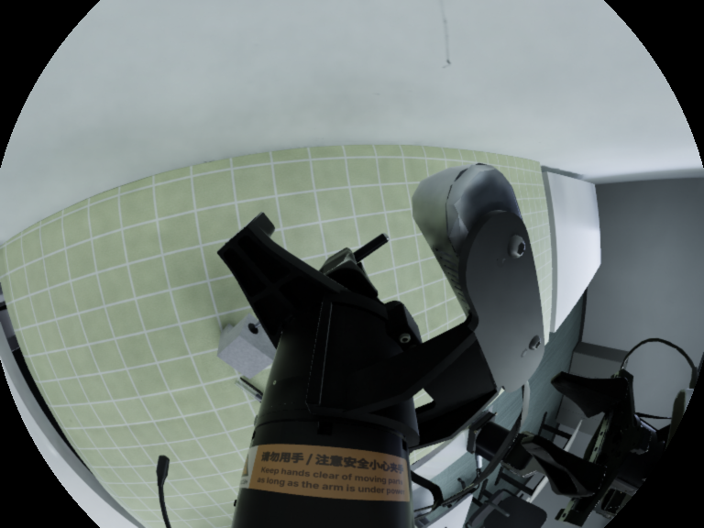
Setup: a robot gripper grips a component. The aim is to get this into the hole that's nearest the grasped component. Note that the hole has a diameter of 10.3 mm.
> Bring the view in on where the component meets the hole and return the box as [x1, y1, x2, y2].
[210, 300, 310, 400]
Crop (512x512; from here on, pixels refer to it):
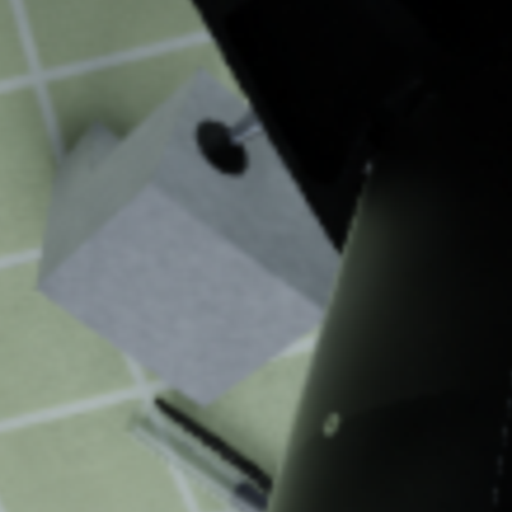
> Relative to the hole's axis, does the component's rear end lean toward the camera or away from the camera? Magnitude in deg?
Can't tell exactly from this view: probably between 18° toward and 11° away. I'd look again from closer, or from another side.
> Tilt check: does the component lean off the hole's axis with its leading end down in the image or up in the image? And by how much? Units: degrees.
Hard to tell from this view: somewhere between 29° up and 0°. A closer look or another angle would help.
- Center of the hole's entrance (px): (222, 147)
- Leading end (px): (233, 137)
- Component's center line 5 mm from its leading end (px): (254, 123)
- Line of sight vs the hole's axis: 52°
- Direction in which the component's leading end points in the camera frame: [-0.82, 0.56, 0.07]
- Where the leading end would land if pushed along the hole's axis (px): (221, 148)
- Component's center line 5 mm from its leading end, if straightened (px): (251, 122)
